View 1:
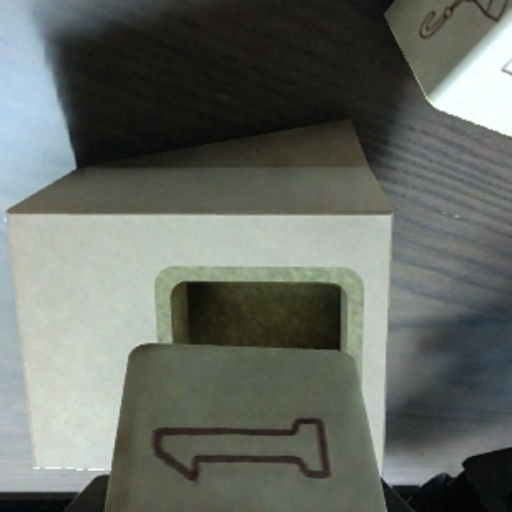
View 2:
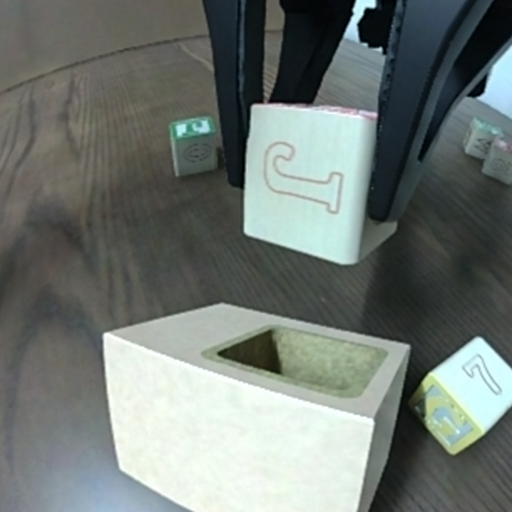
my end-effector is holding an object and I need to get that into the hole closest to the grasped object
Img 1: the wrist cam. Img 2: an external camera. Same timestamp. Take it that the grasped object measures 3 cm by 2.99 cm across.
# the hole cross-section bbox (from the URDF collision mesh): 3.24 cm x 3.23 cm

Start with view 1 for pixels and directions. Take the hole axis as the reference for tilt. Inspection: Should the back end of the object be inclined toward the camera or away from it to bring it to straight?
The back end should be inclined 20.1° toward the camera.
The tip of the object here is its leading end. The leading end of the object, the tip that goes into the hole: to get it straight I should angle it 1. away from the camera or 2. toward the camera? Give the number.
1
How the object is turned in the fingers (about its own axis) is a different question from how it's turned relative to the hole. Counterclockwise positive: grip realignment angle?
+4.6°
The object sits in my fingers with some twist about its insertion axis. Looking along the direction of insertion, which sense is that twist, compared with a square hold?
Clockwise
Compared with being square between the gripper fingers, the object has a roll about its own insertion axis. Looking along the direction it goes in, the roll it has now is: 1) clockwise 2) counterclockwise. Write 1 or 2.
1
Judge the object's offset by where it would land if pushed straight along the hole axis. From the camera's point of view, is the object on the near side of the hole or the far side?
The near side.
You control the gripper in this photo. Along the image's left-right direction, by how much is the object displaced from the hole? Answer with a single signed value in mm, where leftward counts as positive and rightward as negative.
+2.3 mm
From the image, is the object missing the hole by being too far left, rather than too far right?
Yes
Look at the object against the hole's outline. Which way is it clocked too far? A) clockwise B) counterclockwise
A
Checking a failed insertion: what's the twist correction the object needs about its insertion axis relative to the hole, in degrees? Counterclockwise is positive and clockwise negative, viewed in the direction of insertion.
6.0°
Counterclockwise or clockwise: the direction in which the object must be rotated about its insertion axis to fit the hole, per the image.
counterclockwise
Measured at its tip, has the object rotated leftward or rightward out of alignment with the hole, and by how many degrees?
Leftward, 7.9°
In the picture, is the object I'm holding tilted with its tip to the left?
Yes
